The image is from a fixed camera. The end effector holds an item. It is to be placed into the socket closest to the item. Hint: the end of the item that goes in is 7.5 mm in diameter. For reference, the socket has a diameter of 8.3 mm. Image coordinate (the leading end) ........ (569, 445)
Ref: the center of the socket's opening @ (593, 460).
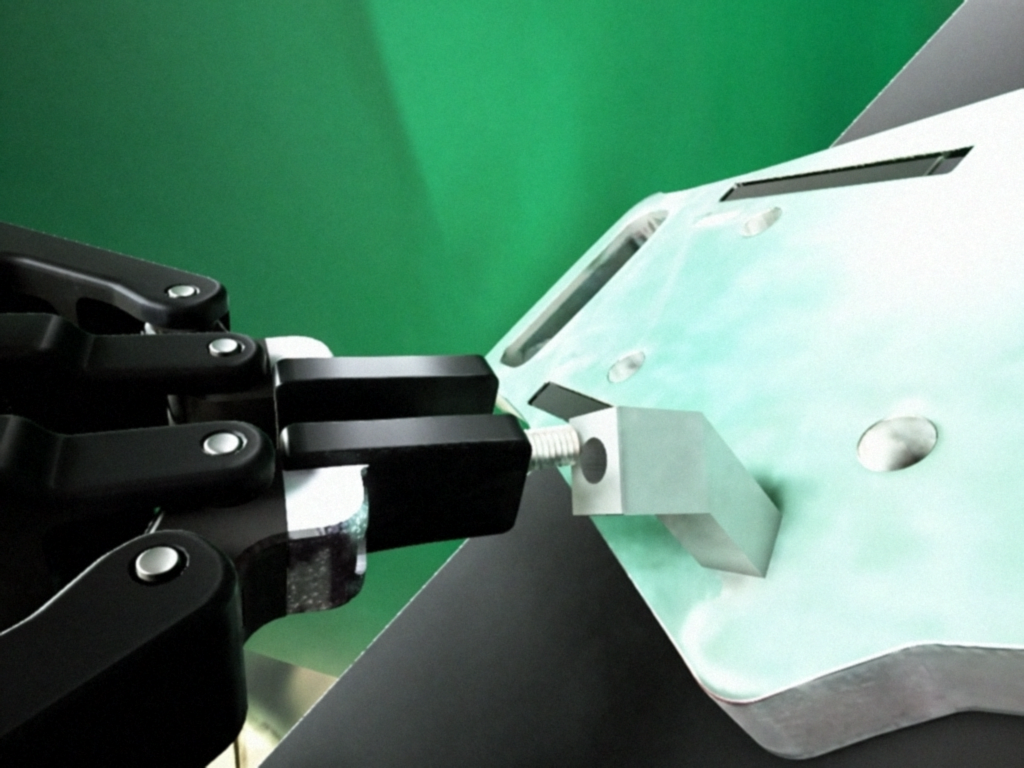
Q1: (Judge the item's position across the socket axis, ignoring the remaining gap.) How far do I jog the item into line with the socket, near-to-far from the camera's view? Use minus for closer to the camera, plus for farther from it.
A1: -6.9 mm

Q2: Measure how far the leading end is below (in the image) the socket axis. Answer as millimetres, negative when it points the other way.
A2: -2.7

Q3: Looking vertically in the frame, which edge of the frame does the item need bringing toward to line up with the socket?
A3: The bottom edge

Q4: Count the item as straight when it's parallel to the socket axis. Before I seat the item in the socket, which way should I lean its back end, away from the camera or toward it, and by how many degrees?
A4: Toward the camera, by 5 degrees.

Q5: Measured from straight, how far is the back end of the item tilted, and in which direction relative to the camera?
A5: 5°, away from the camera

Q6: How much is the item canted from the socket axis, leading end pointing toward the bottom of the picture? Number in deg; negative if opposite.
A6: -8

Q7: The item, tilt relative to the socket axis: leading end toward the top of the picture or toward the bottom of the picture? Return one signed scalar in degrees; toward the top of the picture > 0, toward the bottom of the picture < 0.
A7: 8
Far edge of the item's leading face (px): (560, 444)
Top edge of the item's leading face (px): (567, 424)
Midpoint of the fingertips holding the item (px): (504, 441)
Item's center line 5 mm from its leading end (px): (545, 448)
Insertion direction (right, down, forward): [0.89, 0.07, 0.46]
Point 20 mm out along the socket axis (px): (492, 458)
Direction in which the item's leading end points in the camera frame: [0.92, -0.08, 0.39]

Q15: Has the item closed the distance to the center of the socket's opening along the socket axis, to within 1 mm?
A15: Yes
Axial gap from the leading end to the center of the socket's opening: 0.8 mm
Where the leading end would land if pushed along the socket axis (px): (572, 445)
